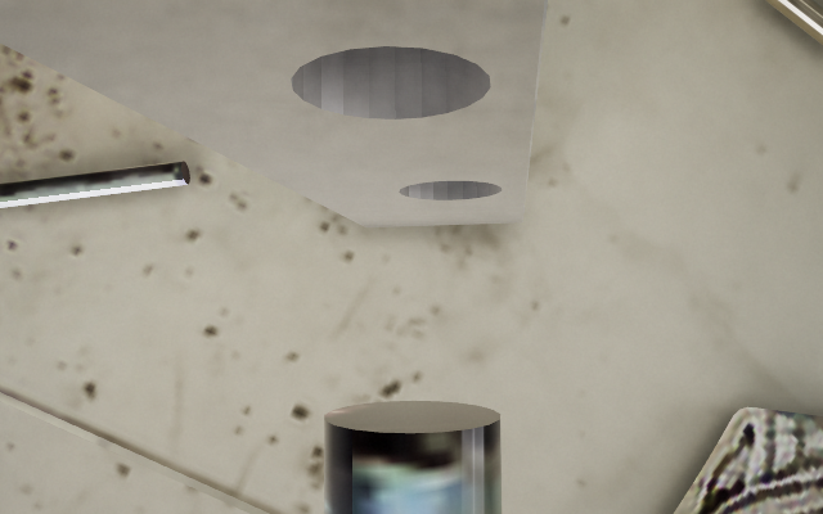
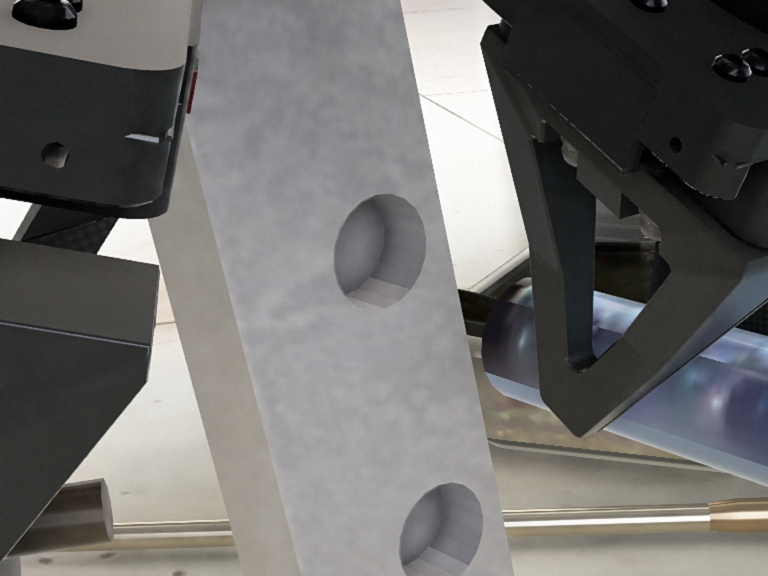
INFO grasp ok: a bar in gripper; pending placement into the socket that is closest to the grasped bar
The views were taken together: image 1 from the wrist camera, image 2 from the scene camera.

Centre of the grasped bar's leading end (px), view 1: [412, 414]
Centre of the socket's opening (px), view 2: [380, 252]
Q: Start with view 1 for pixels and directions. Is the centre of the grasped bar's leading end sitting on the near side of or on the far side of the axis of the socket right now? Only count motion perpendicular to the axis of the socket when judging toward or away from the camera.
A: Far side
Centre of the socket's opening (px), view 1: [391, 88]
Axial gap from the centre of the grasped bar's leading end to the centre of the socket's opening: 46.8 mm
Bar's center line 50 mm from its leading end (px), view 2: [704, 391]
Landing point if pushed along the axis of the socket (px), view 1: [409, 114]
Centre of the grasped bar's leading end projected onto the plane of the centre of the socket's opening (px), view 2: [392, 295]
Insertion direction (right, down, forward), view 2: [-0.62, -0.19, 0.76]
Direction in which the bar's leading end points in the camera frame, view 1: [-0.01, -1.00, 0.08]
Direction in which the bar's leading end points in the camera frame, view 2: [-0.62, -0.18, 0.77]
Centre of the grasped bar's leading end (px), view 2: [528, 337]
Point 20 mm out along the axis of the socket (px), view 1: [392, 231]
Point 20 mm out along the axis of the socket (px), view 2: [436, 267]
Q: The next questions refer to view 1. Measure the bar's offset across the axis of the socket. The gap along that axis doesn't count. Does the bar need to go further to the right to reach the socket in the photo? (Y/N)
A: N
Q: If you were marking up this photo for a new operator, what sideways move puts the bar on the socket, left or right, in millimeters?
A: Left, 2.6 mm
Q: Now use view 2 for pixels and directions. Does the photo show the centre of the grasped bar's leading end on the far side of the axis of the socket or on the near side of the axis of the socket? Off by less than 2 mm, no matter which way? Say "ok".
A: Far side
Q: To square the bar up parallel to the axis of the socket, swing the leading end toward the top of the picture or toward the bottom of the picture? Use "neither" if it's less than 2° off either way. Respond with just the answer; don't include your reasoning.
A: neither
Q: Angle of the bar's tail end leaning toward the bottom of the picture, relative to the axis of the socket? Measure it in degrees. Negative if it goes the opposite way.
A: 0
